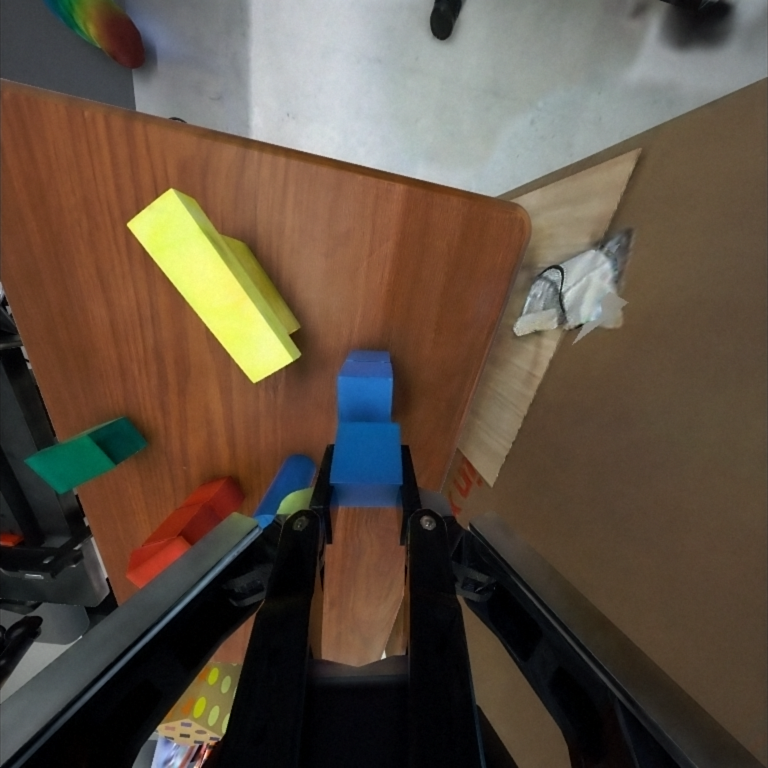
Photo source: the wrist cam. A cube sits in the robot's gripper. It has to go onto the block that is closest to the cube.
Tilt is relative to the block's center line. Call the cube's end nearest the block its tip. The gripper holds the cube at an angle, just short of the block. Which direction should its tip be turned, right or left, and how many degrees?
Right, 3.4 degrees
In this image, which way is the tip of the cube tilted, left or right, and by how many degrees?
Left, 3.4 degrees
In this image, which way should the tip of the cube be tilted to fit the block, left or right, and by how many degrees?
Right, 3.4 degrees
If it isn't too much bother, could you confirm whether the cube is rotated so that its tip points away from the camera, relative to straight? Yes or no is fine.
No
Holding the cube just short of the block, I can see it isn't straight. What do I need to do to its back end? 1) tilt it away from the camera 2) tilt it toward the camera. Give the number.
2
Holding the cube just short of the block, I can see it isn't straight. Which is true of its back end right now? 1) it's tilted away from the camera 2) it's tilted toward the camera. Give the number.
1
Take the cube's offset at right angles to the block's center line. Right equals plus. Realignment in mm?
-3.0 mm
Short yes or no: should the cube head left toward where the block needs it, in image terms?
Yes
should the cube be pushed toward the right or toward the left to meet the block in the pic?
toward the left
